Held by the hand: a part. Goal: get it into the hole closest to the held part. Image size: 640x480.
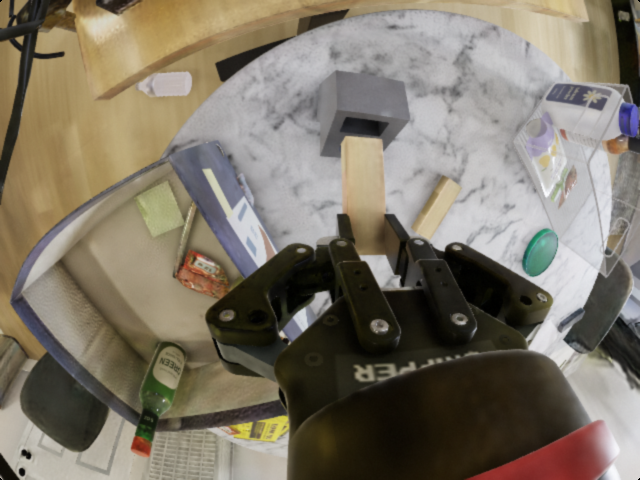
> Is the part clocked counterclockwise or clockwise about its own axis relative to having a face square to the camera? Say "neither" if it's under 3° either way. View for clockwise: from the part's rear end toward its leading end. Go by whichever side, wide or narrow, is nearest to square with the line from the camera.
Clockwise
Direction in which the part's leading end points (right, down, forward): [-0.01, -1.00, 0.02]
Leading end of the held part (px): [361, 141]
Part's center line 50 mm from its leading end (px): [363, 216]
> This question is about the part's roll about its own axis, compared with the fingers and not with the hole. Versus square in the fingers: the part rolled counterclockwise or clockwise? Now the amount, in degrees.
Clockwise, 7°
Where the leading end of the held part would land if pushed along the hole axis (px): [360, 127]
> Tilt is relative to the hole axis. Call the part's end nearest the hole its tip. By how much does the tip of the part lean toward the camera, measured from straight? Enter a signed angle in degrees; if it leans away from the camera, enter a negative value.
7°
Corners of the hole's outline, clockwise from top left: [345, 116], [389, 122], [379, 136], [339, 132]
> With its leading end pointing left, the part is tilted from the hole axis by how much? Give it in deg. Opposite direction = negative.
0
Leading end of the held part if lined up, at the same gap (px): [364, 141]
